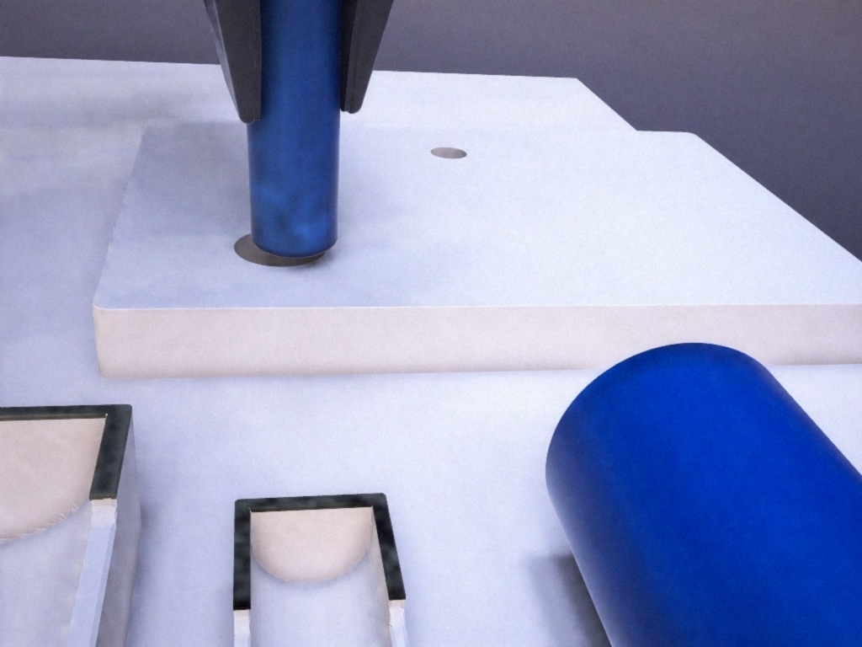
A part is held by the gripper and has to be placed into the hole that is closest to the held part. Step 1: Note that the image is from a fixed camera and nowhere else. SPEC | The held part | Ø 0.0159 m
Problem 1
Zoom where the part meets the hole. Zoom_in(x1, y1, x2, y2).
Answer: zoom_in(30, 0, 530, 500)
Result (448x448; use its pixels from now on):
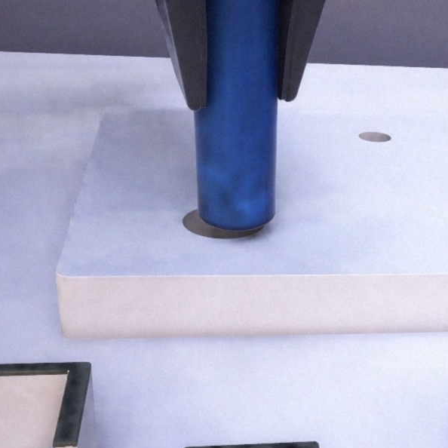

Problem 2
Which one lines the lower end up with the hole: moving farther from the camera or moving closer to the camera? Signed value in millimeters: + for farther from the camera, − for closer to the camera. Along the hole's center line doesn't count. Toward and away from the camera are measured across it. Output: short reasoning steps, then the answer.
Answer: Lower end at [236, 212], hole at [223, 220]
Gap along the axis ≈ 3.8 mm
Pushed straight in, it lands at [236, 228]
Its miss has a component of 7.7 px closer to the camera
Scale that way ≈ 1.96 px/mm
Offset = 7.7 / 1.96 = 3.9 mm
Answer: 3.9

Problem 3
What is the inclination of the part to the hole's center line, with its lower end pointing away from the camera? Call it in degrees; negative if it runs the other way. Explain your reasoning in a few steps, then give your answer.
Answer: Lower end at [236, 212]
30 mm back along its center line: [235, 73]
If it were straight, that would be at [238, 67]
The difference has a component of 5.4 px closer to the camera
At about 1.37 px/mm, that's 5.4 / 1.37 = 3.9 mm
Its rear end leans asin(3.9 / 30) = 7° that way, so its lower end points farther from the camera
Answer: 7

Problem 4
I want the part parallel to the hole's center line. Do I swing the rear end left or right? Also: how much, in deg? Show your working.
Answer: Lower end at [236, 212]
30 mm back along its center line: [235, 73]
If it were straight, that would be at [238, 67]
The difference has a component of 3.5 px left
At about 5.36 px/mm, that's 3.5 / 5.36 = 0.7 mm
Its rear end leans asin(0.7 / 30) = 1° that way, so its lower end points right
Answer: 1° right

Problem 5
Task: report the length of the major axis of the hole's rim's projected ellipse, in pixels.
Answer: 81

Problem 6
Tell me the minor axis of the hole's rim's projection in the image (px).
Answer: 33

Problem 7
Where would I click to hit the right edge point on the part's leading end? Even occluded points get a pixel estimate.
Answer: [275, 212]

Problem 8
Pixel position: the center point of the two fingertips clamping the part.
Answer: [231, 88]

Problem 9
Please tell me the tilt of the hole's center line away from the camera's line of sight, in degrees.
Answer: 66

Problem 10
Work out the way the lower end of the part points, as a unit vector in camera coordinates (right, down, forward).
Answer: [-0.07, 0.81, 0.59]

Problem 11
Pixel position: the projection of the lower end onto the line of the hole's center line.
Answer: [223, 204]

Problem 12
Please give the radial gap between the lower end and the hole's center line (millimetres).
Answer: 4.8
